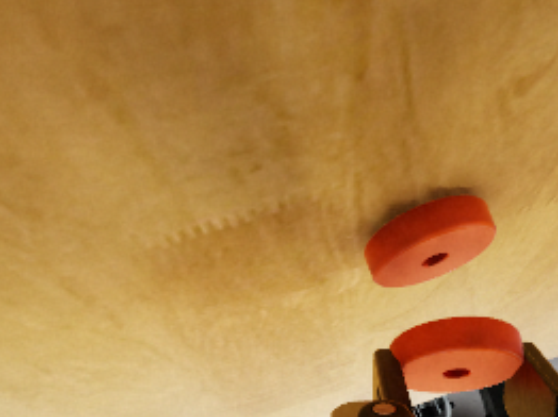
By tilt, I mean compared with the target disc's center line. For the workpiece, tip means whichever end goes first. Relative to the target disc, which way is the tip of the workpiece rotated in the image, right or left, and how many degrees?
Right, 13 degrees

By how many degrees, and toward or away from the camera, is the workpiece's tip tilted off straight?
13 degrees, away from the camera.

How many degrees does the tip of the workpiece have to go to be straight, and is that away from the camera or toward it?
13°, toward the camera

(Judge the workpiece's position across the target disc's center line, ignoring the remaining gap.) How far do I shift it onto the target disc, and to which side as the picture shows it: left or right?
3.5 mm to the right

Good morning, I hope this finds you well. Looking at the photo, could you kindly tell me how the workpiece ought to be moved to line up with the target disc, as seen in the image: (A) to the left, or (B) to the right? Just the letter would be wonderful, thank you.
B

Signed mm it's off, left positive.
3.5 mm
